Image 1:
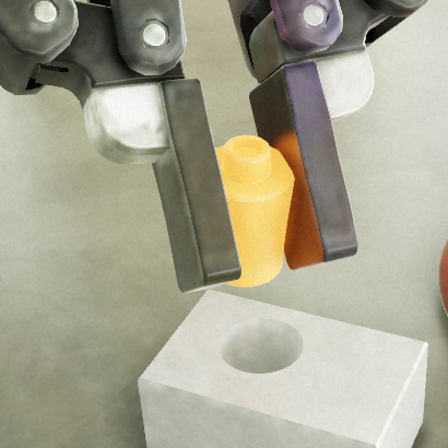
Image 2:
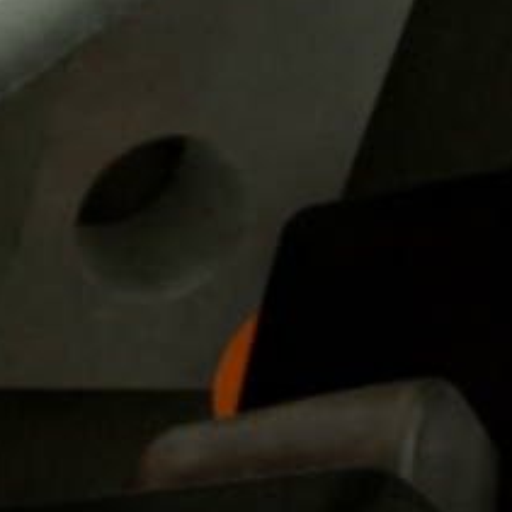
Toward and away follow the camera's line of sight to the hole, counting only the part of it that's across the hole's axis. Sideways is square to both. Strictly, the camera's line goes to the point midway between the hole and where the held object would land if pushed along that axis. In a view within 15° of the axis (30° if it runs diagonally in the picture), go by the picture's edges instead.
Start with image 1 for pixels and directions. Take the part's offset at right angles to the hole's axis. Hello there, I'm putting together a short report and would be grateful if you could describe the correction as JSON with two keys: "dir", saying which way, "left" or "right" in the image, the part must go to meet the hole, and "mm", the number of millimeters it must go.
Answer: {"dir": "right", "mm": 3}
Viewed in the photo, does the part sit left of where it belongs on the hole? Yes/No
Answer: Yes
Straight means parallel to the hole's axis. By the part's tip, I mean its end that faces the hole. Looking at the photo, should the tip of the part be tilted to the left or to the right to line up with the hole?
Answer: To the right.
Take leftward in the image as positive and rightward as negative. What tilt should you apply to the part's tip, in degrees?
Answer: -4°
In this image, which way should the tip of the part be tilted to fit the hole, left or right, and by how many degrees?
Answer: Right, 4 degrees
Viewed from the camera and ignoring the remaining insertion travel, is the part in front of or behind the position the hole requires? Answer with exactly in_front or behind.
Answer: in_front
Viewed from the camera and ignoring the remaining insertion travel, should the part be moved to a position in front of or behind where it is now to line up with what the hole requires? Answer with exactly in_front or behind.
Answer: behind
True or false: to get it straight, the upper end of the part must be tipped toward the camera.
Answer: False
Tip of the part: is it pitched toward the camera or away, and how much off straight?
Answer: Away, 6°
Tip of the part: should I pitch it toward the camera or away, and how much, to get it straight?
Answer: Toward, 6°
